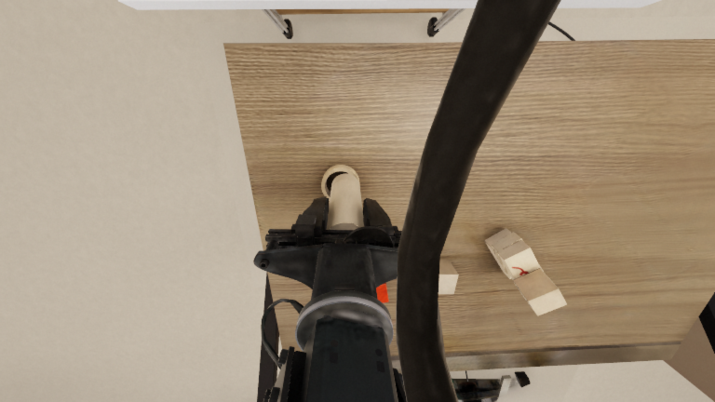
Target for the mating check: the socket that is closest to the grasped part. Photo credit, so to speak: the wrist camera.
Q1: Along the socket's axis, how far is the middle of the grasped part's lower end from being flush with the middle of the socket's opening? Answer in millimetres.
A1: Hard to tell at this size: roughly 0 to 18 mm. A closer look would help.
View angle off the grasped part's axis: 25 degrees
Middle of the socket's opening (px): [340, 186]
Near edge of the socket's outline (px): [341, 171]
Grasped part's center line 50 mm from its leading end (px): [345, 211]
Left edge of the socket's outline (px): [324, 185]

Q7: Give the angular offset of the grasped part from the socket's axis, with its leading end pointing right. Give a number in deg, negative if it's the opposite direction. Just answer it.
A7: -1

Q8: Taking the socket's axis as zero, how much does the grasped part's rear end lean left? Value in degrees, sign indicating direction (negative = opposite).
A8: -1
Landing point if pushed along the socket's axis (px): [345, 185]
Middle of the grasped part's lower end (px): [345, 186]

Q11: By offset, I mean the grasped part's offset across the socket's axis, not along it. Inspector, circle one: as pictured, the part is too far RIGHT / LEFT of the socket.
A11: Right

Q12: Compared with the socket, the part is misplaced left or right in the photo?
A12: Right

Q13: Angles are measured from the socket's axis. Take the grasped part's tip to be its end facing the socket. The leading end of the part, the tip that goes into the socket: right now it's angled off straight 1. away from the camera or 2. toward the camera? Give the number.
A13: 2

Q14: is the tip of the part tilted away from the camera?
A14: no
